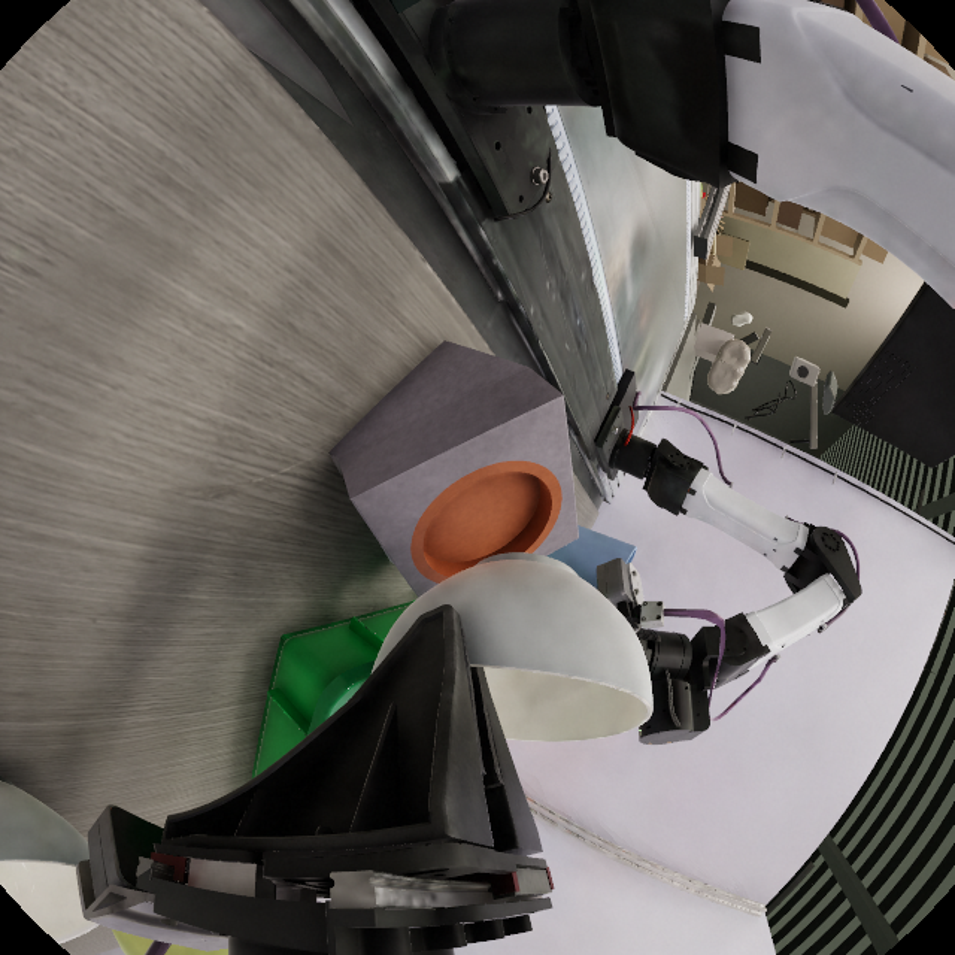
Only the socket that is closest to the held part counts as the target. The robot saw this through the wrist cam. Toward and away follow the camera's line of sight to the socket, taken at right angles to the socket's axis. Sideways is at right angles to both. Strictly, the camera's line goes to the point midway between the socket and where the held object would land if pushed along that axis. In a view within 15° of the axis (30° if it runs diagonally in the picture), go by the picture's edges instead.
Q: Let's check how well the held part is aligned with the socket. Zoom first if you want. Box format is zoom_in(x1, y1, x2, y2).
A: zoom_in(300, 360, 740, 800)
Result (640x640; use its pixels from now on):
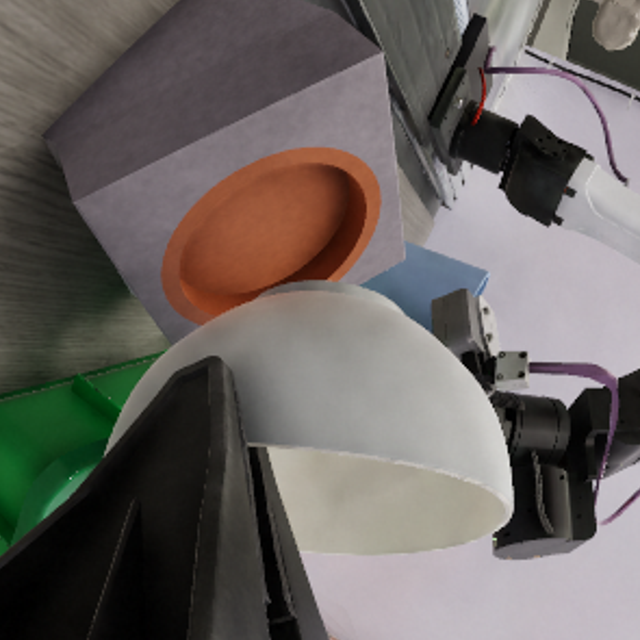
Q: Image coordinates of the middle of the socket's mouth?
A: [277, 247]
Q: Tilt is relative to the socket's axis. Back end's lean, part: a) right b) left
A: b
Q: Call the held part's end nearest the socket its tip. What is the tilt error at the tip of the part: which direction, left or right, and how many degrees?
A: Right, 33°
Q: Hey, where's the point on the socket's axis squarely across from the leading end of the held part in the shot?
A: [327, 325]
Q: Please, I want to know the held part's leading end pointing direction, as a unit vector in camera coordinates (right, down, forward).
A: [0.17, -0.70, 0.70]
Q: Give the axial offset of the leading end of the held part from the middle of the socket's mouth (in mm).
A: 40.5 mm
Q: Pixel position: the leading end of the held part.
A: [327, 326]
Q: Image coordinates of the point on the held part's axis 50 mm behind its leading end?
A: [309, 464]
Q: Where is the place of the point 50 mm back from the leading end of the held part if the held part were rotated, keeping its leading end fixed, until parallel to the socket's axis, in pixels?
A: [403, 443]
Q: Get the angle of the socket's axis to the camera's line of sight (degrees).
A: 52 degrees
